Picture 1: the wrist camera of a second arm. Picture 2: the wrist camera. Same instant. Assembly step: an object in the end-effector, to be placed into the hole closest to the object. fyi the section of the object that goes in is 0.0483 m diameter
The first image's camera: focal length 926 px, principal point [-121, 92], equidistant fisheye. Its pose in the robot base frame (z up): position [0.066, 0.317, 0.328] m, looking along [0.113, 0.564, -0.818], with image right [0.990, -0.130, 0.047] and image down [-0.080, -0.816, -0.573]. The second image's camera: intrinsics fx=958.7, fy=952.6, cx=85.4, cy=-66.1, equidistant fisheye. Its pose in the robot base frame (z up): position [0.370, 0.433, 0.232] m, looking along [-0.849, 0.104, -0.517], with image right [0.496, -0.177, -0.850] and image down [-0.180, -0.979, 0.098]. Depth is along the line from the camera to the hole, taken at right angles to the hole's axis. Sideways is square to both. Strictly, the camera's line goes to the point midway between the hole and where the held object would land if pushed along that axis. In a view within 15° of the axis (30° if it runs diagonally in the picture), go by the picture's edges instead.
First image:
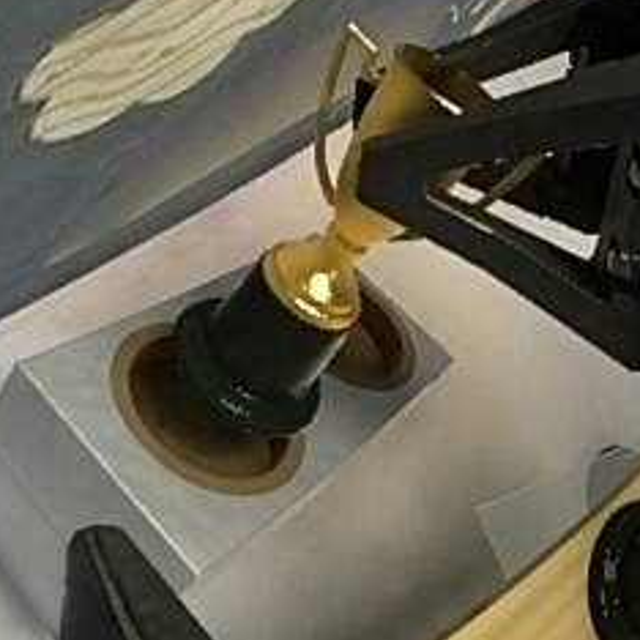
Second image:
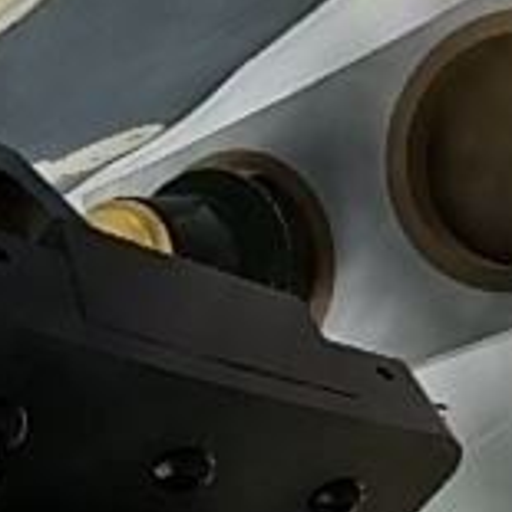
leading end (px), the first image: [247, 366]
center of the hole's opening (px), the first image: [211, 403]
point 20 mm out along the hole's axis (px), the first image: [246, 356]
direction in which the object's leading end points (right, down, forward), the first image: [-0.29, 0.80, 0.53]
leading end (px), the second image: [205, 265]
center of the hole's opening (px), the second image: [228, 269]
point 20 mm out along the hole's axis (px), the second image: [178, 267]
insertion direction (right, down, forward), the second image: [0.70, 0.29, 0.65]
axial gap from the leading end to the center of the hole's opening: 14.7 mm
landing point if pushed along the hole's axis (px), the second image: [241, 267]
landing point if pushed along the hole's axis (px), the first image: [221, 400]

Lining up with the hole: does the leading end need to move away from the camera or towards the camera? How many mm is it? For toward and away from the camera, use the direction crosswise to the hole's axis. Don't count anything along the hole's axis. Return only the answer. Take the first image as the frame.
towards, 3.8 mm

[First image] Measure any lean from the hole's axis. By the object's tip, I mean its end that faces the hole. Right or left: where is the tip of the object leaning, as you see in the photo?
left

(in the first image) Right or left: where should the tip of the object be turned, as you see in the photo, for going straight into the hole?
right

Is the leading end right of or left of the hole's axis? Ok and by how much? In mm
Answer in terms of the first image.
right, 1.8 mm
